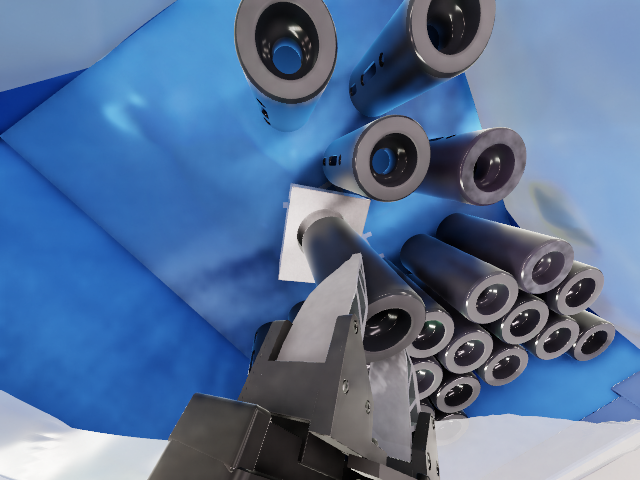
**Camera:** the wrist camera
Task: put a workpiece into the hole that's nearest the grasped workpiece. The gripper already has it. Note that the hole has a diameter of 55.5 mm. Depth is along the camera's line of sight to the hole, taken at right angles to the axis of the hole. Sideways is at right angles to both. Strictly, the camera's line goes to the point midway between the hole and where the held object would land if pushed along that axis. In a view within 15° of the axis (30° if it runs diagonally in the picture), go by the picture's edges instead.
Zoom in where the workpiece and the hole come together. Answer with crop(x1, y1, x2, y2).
crop(250, 190, 440, 380)
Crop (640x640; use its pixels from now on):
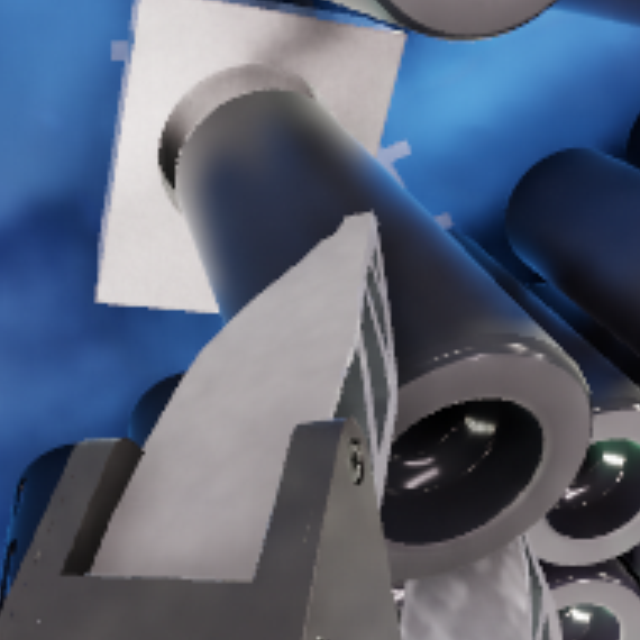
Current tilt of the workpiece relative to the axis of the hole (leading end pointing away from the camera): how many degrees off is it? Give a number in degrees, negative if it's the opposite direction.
-9
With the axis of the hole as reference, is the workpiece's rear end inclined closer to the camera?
No
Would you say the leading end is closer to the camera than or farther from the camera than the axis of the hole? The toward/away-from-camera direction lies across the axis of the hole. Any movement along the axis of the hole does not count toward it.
Farther
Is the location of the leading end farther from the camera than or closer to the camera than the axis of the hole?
Farther
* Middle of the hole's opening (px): (251, 156)
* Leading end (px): (262, 172)
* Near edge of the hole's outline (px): (204, 78)
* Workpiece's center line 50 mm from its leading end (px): (322, 266)
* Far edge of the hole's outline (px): (294, 227)
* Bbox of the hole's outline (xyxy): [158, 64, 340, 241]
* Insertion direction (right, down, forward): [-0.16, -0.31, 0.94]
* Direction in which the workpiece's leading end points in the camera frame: [-0.24, -0.43, 0.87]
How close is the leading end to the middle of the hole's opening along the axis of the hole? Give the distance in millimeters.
Can't tell exactly at this size: about 2 to 25 mm. A closer look would settle it.
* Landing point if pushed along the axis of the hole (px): (257, 164)
